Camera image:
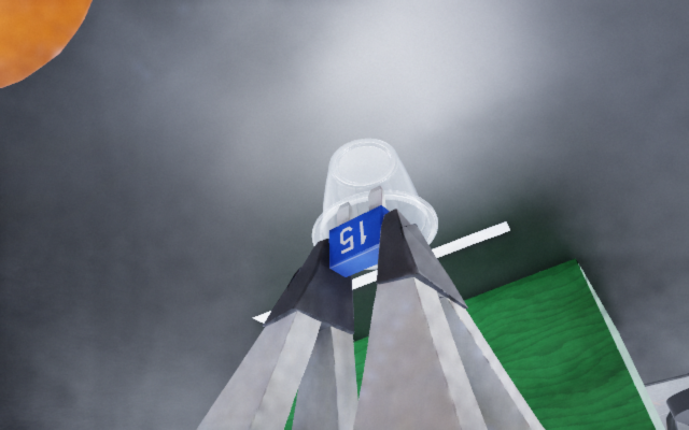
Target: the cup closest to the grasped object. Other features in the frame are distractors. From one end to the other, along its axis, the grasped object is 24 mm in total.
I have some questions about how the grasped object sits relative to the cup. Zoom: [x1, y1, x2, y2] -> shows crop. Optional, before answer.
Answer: [210, 20, 500, 310]
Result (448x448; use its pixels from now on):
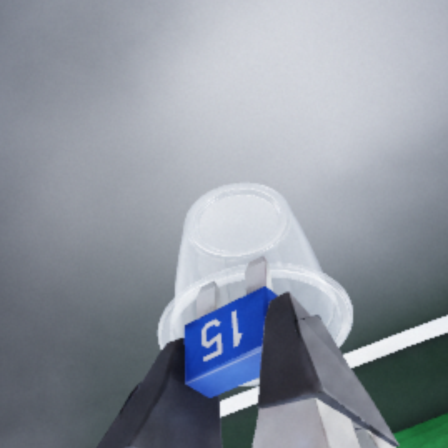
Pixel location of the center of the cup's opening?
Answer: [256, 333]
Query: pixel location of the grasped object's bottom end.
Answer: [231, 271]
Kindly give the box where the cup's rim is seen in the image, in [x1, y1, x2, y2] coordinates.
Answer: [172, 278, 339, 380]
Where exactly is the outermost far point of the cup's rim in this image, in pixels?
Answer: [262, 379]
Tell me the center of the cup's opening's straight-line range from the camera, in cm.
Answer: 16.8 cm
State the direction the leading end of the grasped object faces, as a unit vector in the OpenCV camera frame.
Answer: [-0.03, -0.80, 0.60]
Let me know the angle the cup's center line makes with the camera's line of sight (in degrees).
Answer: 53.9
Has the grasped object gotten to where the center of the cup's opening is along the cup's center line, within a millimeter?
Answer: yes
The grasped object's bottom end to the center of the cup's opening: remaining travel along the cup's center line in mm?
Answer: 0.6 mm
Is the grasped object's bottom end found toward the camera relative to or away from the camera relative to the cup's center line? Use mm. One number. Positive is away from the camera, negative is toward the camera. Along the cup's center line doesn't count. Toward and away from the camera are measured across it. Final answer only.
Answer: -22.8
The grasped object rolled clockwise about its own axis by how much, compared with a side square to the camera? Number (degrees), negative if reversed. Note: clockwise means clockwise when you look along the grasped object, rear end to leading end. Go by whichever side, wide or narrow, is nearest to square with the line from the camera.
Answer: -34.5
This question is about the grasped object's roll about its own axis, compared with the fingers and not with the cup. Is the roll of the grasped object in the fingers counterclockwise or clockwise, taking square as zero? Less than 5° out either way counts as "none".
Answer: none
